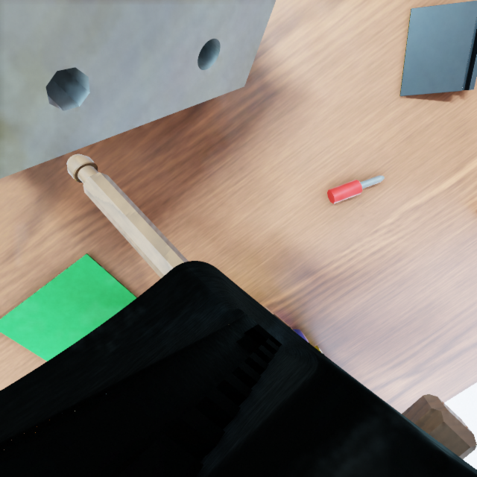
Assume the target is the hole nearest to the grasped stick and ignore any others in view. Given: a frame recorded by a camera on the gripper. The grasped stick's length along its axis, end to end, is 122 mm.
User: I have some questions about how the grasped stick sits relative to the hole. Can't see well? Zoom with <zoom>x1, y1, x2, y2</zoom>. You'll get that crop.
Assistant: <zoom>0, 40, 230, 270</zoom>
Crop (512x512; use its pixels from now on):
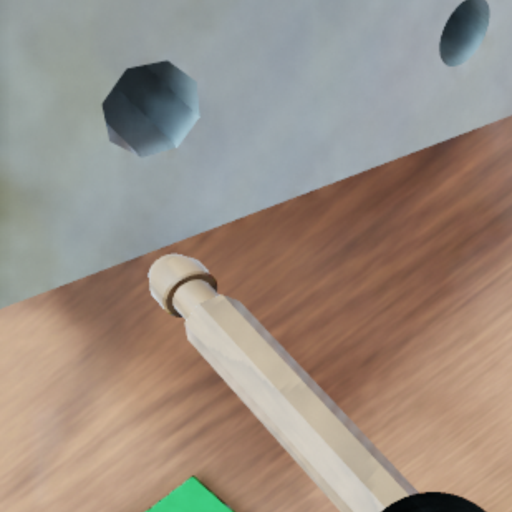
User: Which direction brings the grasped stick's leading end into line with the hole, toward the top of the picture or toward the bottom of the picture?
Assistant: up
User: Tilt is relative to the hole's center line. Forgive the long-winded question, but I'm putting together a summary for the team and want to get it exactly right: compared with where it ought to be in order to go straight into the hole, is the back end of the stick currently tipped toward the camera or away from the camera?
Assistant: Toward
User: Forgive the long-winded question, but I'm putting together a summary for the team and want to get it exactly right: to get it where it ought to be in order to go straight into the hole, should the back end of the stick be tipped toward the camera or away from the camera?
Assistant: Away
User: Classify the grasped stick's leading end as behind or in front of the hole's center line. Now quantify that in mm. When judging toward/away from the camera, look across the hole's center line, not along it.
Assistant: behind, 4.3 mm
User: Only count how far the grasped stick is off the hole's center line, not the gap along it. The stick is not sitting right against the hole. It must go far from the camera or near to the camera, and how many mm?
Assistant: Near to the camera, by 4.3 mm.
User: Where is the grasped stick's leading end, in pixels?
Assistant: (168, 269)
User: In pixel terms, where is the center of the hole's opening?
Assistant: (153, 110)
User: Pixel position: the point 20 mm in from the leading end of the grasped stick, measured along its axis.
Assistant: (250, 360)
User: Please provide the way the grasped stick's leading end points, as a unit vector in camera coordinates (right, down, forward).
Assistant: [-0.69, -0.68, 0.25]
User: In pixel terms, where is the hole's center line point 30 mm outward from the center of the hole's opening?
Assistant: (292, 245)
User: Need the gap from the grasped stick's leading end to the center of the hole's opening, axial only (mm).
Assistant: 17.1 mm
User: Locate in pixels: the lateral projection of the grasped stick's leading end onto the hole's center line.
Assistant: (231, 186)
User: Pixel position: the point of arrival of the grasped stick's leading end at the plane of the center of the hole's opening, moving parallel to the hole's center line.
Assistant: (94, 194)
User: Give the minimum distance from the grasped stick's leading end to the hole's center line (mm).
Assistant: 15.1 mm
